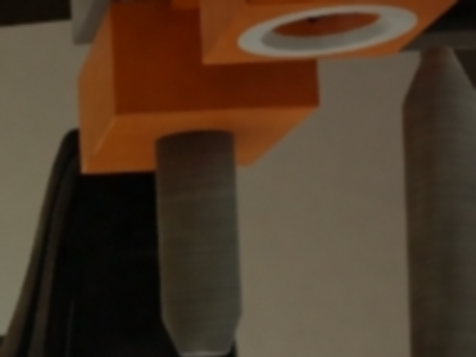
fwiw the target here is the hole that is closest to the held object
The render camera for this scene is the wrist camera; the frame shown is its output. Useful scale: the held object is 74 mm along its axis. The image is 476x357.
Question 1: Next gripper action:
Tilt the held object's back end 14° away from the viewer, pivoting on its leading end. Move the held object 0.90 cm to the left and 0.07 cm away from the viewer. Then slide it straight in.
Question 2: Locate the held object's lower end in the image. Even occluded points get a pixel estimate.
(437, 48)
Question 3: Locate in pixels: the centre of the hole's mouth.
(325, 32)
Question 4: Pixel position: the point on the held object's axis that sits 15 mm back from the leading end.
(444, 213)
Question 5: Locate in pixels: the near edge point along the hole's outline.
(323, 16)
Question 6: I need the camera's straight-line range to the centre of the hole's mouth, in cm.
13.8 cm
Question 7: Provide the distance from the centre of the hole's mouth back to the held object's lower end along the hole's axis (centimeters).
0.29
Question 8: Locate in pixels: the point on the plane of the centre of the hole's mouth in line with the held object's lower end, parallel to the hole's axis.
(435, 15)
